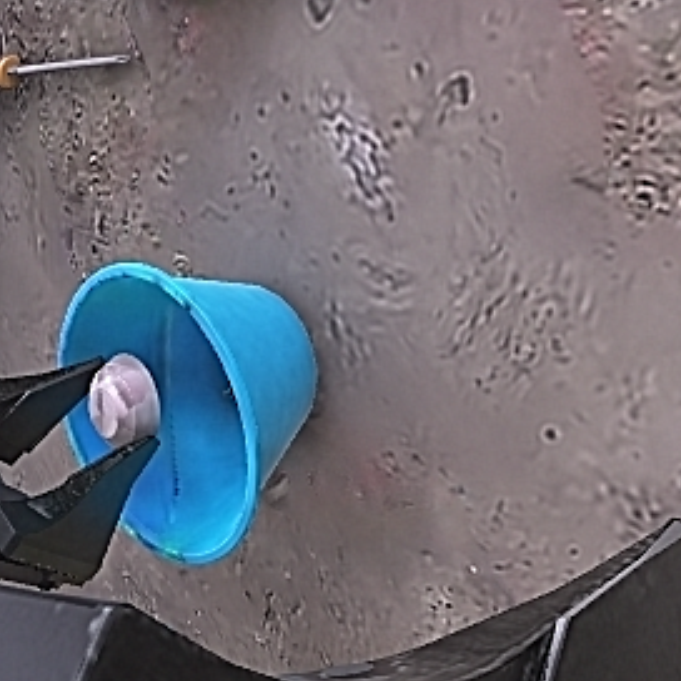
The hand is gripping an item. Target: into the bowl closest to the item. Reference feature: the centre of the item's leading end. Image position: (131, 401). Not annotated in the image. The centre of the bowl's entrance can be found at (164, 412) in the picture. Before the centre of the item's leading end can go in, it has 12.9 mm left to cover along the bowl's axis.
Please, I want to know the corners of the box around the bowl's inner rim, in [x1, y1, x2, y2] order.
[86, 281, 257, 533]
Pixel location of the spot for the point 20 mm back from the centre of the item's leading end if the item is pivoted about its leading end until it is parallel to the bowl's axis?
(106, 414)
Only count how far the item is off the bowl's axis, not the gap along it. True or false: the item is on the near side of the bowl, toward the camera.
False
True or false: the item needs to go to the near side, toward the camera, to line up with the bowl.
True
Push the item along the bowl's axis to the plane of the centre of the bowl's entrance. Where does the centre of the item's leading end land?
(147, 393)
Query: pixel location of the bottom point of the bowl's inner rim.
(217, 531)
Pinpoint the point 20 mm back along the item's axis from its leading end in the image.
(105, 411)
